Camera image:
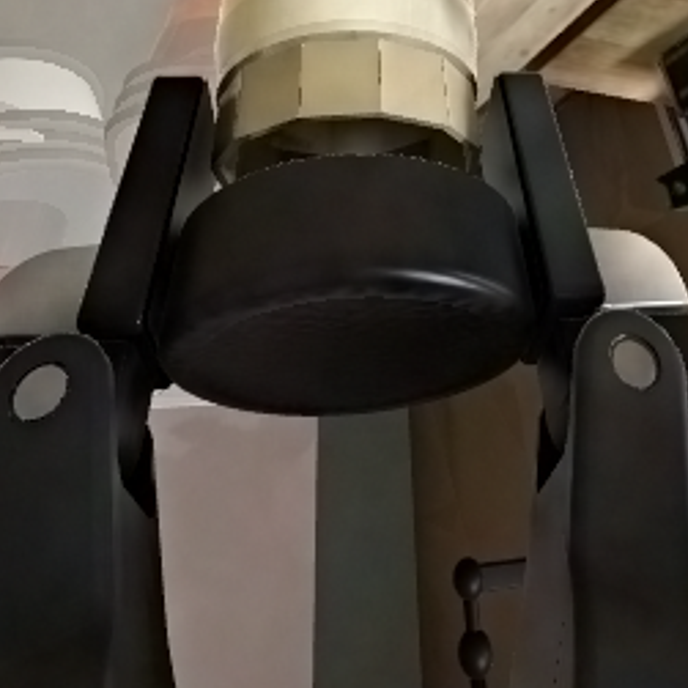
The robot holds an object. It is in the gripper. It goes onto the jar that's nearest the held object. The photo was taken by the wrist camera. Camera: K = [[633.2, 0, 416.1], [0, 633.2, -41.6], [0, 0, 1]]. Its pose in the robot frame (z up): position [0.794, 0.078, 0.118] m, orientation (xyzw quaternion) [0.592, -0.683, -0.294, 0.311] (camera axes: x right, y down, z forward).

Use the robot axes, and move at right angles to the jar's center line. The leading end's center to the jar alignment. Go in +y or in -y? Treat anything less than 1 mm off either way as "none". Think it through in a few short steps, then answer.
Move right ≈ -0.2 mm, along [-0.18, -0.98, 0.00]
Move away from the camera ≈ 2.3 mm, along [-0.98, 0.18, 0.00]
y: -0.2 × -0.98 + 2.3 × 0.18 = 0.6 mm
So: none

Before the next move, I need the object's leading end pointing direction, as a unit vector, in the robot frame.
[-0.16, 0.02, -0.99]

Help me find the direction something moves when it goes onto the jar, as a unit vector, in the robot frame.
[0.00, 0.00, -1.00]

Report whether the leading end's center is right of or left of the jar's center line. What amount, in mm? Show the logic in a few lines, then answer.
Leading end at [352, 243], jar at [350, 173]
Gap along the axis ≈ 11.4 mm
Pushed straight on, it lands at [351, 167]
Its miss has a component of 1.0 px right
Scale that way ≈ 6.3 px/mm
Offset = 1.0 / 6.3 = 0.2 mm
So: 0.2 mm right

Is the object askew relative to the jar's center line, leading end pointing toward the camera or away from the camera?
away

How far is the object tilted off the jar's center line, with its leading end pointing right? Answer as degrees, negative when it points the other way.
1
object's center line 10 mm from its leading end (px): [351, 317]
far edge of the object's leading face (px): [352, 308]
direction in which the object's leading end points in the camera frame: [-0.07, -0.66, 0.75]
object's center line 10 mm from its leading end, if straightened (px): [352, 320]
